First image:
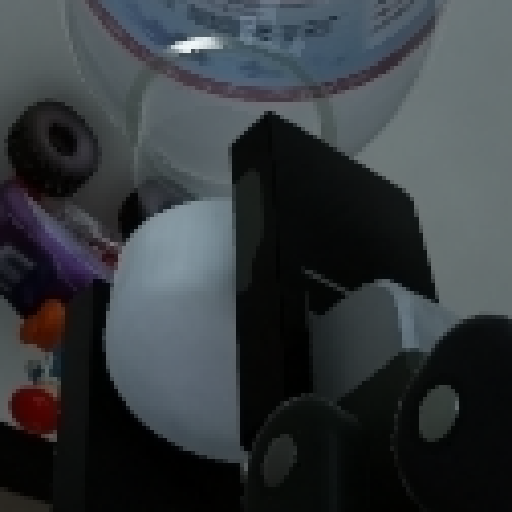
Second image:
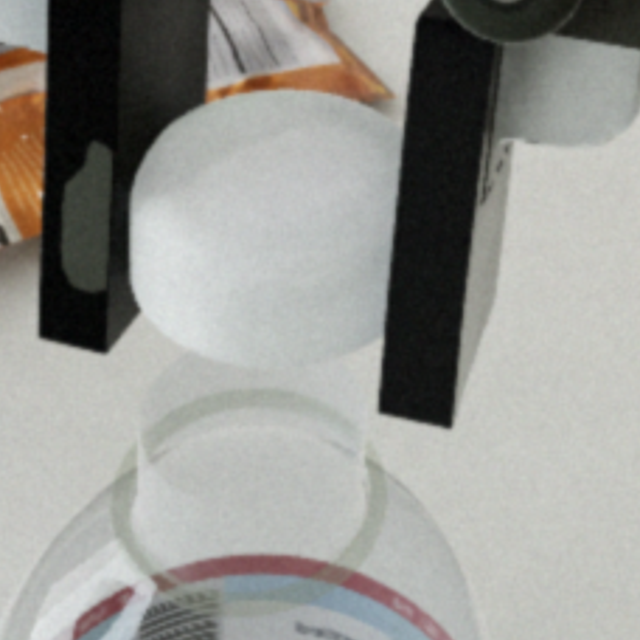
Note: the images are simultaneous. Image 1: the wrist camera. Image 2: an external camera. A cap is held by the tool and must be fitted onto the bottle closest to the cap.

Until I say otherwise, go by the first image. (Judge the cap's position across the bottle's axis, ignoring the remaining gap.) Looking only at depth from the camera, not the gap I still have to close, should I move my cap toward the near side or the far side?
Toward the near side.
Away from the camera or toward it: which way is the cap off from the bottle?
away
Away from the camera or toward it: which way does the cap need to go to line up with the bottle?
toward
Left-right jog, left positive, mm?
3.4 mm
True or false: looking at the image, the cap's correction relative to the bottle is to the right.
False
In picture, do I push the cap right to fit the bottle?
No
